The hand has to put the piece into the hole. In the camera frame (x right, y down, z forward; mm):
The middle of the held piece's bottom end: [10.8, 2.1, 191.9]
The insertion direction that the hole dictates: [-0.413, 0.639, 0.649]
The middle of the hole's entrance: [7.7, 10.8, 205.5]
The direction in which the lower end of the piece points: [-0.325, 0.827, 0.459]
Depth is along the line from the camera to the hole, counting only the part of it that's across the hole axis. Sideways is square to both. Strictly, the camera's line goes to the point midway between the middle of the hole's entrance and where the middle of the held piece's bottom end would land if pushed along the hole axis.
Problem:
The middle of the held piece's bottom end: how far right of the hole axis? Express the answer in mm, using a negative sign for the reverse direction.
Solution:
-1.8
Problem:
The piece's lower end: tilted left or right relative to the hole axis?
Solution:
Right
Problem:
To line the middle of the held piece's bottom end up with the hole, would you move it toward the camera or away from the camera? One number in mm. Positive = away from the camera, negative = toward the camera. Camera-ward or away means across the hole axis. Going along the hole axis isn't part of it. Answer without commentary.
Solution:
4.6
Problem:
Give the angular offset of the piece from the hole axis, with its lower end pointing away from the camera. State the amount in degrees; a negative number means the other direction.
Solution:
-12
